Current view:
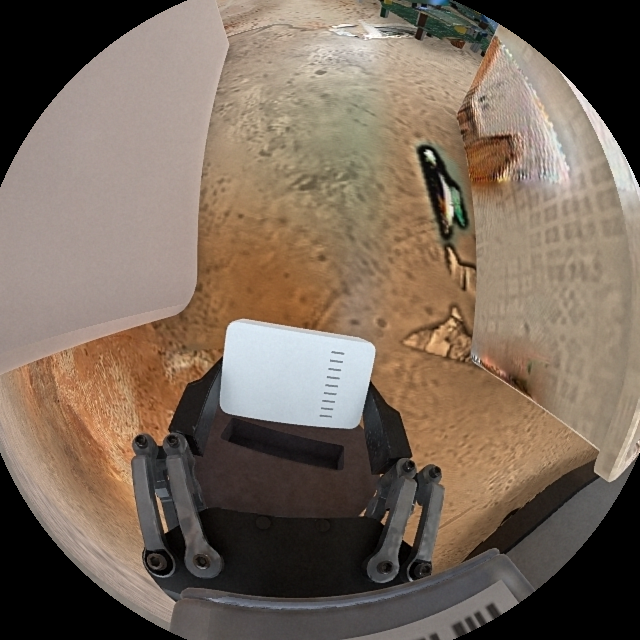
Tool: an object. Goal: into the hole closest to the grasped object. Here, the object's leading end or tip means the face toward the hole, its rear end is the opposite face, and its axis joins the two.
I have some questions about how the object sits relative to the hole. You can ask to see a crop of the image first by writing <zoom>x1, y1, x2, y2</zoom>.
<zoom>190, 290, 420, 520</zoom>
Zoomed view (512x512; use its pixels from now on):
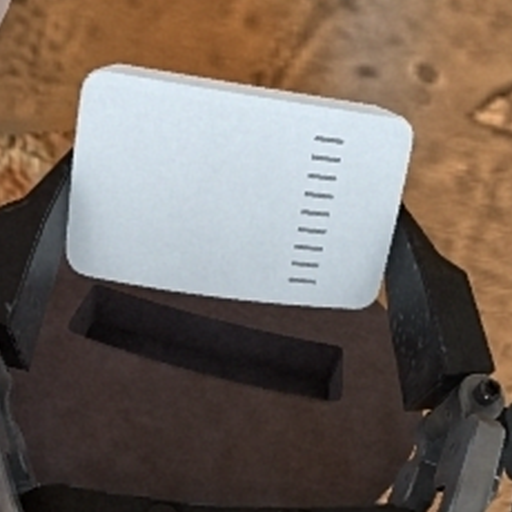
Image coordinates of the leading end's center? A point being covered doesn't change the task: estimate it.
(221, 281)
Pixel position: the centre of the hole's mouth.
(208, 344)
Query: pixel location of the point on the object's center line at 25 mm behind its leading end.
(235, 193)
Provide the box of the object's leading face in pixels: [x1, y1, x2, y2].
[70, 243, 369, 312]
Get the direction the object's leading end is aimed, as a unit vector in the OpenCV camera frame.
[-0.17, 0.98, 0.03]
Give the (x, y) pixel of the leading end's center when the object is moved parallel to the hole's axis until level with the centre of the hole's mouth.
(209, 346)
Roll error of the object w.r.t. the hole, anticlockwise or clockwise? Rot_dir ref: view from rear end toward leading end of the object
Anticlockwise
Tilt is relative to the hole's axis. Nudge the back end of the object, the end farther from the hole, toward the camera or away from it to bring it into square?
Toward the camera
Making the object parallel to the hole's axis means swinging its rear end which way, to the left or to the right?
Right
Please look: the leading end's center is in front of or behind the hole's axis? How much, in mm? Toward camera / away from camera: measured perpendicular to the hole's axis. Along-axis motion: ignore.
In front, 0.6 mm
